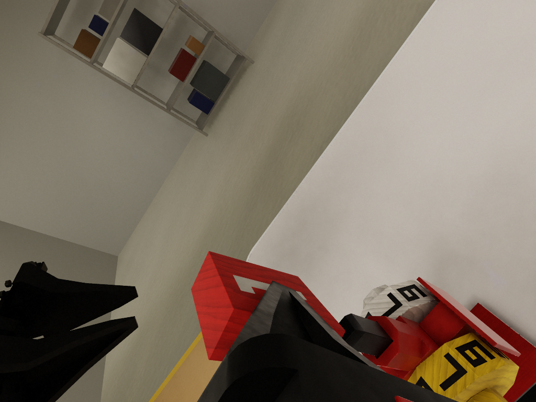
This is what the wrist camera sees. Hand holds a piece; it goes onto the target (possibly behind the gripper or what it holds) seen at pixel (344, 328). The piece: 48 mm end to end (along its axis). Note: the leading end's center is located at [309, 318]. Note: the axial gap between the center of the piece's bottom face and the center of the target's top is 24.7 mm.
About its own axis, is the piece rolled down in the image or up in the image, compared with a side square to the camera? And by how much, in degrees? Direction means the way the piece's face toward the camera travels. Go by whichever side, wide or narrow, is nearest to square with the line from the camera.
30 degrees down
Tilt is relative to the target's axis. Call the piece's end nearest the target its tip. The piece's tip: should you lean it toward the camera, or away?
away
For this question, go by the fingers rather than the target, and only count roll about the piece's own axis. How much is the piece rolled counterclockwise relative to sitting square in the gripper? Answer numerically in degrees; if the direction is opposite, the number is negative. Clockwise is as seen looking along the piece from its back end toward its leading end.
+10
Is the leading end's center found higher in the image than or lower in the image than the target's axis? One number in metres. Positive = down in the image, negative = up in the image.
0.0000
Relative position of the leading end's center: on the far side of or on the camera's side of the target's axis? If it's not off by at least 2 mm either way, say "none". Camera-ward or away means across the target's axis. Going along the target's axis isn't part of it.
none
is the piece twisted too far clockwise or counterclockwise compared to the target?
counterclockwise
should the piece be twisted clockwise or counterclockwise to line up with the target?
clockwise
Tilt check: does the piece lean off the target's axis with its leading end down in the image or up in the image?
up
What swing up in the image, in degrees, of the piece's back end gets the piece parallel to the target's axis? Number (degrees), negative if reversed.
+3
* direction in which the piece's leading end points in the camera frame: [0.83, 0.34, 0.45]
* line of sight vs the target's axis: 37 degrees
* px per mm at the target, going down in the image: 2.2
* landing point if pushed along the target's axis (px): [344, 328]
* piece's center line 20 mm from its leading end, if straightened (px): [275, 308]
